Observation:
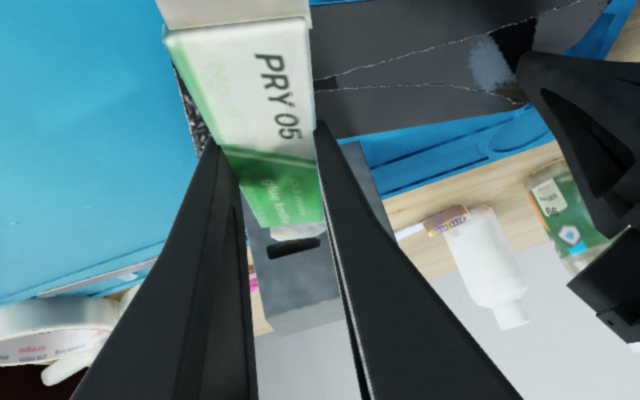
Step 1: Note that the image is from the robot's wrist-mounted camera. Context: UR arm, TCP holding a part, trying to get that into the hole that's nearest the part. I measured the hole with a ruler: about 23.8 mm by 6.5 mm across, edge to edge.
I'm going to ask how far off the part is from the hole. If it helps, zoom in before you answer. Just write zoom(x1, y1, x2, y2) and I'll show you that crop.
zoom(180, 120, 400, 340)
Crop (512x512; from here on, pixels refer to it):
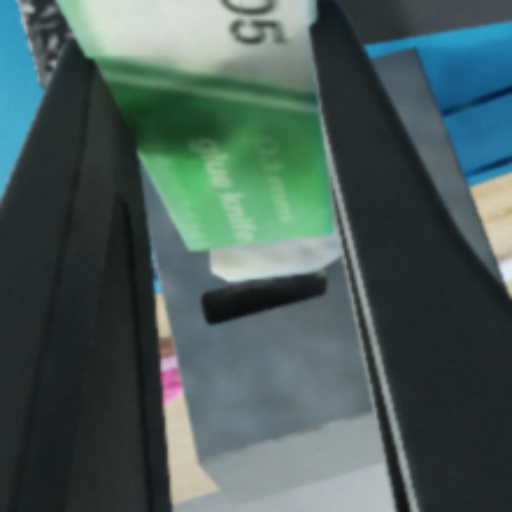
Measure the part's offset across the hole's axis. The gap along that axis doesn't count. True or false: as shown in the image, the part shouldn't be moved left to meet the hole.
False
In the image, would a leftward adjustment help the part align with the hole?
Yes
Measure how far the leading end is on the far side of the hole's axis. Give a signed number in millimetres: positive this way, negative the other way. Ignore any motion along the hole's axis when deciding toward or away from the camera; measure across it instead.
-6.4
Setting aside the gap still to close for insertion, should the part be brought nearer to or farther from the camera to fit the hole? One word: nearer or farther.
farther
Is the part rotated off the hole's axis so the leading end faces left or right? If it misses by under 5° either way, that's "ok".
ok
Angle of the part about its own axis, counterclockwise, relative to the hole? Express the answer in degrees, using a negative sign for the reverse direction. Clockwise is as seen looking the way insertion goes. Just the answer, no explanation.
-7
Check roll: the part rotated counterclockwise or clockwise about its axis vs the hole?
clockwise
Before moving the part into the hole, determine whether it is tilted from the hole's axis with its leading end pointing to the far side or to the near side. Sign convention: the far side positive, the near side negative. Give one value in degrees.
0
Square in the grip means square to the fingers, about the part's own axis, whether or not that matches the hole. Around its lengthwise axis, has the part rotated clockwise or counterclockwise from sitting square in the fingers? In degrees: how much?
0°
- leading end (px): (276, 276)
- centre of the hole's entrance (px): (265, 293)
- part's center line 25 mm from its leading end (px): (260, 212)
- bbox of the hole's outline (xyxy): [202, 263, 327, 324]
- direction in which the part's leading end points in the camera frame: [0.04, 0.43, 0.90]
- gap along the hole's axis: 23.6 mm
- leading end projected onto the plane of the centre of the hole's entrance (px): (287, 322)
